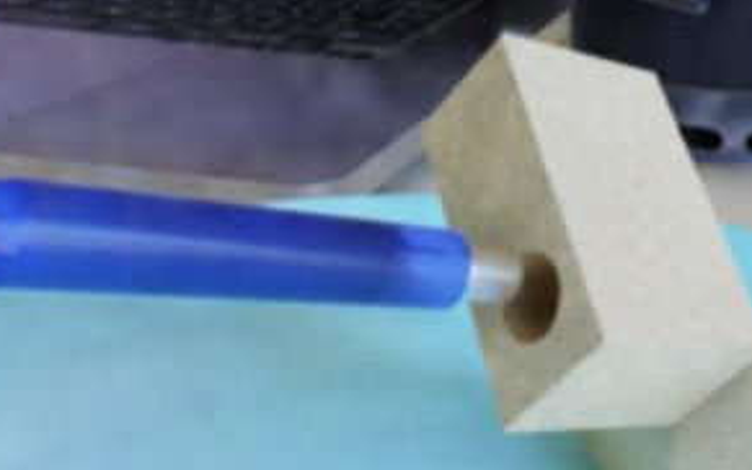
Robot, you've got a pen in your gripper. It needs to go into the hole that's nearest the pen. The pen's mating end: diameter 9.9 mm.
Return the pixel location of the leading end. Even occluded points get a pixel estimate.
[510, 275]
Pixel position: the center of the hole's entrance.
[530, 297]
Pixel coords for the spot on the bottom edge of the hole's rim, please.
[525, 344]
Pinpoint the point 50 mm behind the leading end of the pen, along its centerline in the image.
[63, 241]
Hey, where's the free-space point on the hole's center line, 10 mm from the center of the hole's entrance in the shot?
[462, 293]
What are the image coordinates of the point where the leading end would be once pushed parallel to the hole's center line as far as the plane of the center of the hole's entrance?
[523, 276]
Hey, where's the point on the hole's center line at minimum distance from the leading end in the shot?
[517, 296]
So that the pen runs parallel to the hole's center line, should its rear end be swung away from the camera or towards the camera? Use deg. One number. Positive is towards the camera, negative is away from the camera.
0.3
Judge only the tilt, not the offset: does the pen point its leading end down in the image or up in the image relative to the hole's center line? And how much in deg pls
up, 0.1 degrees
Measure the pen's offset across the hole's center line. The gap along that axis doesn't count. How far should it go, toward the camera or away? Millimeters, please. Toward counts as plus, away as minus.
+1.8 mm
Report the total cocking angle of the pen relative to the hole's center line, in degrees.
0.3 degrees
